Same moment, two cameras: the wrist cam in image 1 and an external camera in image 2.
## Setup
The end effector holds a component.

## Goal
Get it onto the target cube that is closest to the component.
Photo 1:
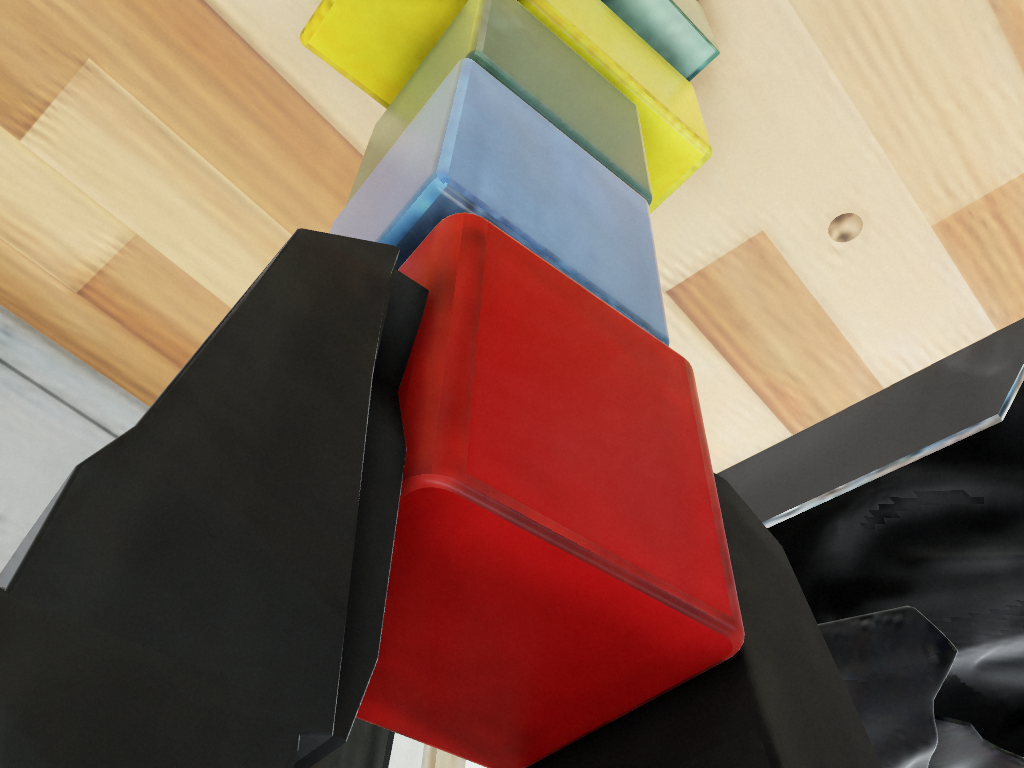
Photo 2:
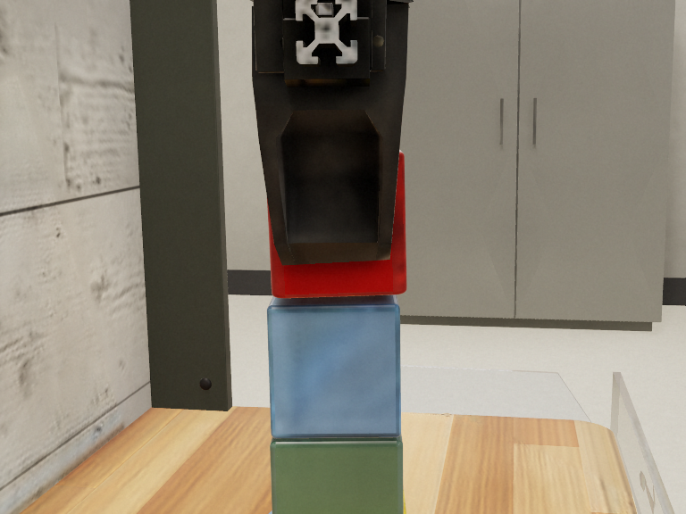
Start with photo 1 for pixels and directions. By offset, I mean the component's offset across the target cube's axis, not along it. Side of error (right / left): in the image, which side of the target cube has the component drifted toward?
Right
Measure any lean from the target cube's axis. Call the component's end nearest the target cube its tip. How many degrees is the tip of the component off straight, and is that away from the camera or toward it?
2°, toward the camera
